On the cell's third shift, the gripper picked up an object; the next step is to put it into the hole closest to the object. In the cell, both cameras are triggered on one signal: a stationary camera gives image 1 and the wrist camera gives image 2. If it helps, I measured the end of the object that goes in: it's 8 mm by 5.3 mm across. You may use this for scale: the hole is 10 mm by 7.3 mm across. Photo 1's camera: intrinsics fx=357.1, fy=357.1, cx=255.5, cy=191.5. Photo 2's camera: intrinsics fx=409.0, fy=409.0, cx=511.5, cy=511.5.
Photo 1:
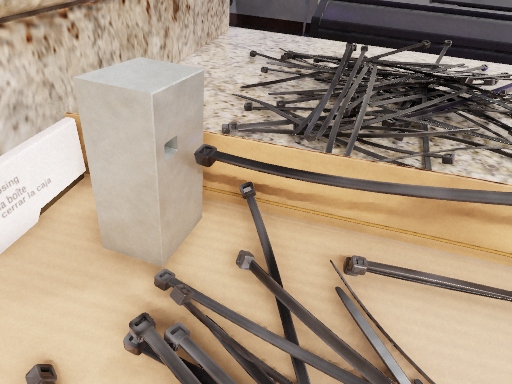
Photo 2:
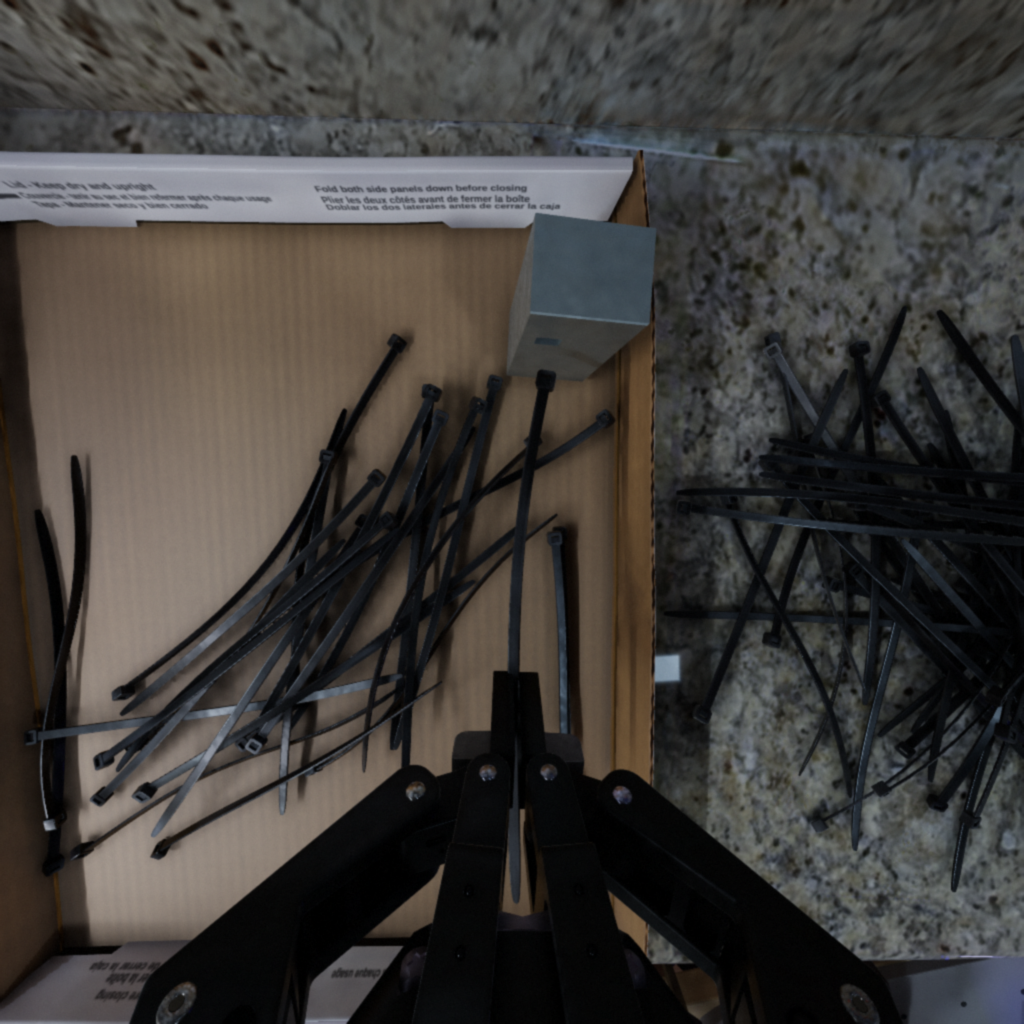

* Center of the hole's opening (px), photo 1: (171, 148)
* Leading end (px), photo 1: (197, 153)
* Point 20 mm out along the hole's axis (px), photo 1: (217, 159)
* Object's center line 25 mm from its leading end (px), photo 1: (258, 161)
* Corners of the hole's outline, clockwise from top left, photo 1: (164, 144), (177, 135), (177, 151), (164, 161)
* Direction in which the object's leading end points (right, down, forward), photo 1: [-0.94, -0.15, 0.29]
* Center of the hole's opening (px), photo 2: (547, 341)
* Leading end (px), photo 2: (546, 370)
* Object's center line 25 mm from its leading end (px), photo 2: (543, 433)
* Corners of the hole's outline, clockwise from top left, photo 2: (536, 337), (562, 339), (558, 346), (533, 343)
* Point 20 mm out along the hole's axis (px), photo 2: (544, 393)
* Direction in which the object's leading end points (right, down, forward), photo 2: [0.06, -1.00, 0.05]
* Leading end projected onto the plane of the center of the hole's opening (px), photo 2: (548, 341)
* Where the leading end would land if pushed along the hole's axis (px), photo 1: (171, 147)
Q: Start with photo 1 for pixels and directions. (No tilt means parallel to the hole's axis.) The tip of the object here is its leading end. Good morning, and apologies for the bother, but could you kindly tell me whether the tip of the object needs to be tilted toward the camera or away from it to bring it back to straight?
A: Toward
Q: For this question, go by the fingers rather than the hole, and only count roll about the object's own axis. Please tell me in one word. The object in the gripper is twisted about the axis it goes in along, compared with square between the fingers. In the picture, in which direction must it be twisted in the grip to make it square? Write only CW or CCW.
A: CW
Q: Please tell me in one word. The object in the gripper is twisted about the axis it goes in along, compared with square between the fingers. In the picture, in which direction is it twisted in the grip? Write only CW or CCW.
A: CCW
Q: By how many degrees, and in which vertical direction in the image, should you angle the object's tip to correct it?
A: 5° up
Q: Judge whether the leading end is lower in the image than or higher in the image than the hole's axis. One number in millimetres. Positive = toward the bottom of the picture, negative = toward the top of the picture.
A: -0.3
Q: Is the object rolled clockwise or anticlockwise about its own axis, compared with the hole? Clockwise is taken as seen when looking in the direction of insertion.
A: Anticlockwise
